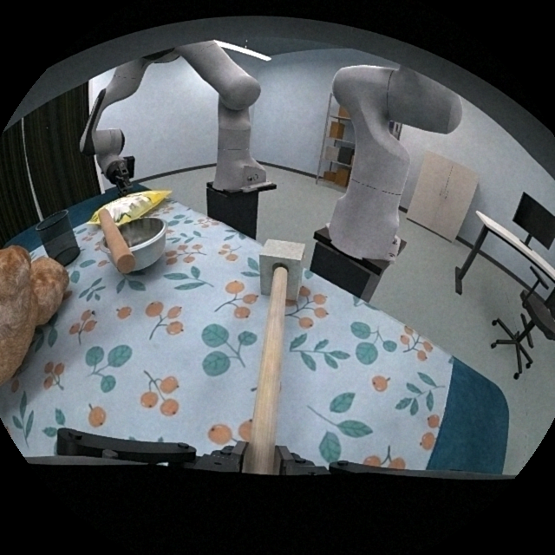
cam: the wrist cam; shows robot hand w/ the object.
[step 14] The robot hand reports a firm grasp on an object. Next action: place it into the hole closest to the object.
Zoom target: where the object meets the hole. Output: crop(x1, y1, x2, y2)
crop(240, 220, 340, 320)
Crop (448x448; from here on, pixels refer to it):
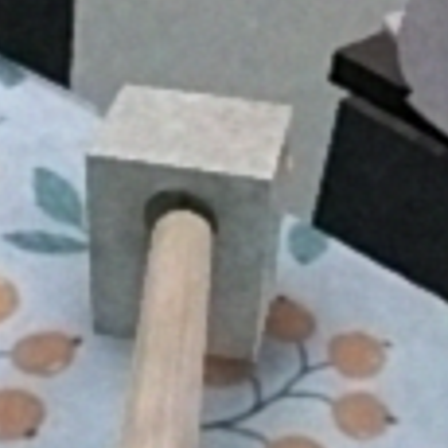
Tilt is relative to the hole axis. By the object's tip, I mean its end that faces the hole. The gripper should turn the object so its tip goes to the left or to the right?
So the tip goes to the right.
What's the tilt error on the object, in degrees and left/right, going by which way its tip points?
8° left
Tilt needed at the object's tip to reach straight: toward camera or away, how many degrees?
Toward, 6°
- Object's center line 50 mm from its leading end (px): (170, 347)
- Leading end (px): (182, 235)
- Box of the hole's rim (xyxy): [142, 189, 217, 252]
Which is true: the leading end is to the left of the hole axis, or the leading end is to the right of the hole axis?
Right
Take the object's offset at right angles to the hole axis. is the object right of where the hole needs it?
yes
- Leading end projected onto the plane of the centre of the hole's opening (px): (186, 223)
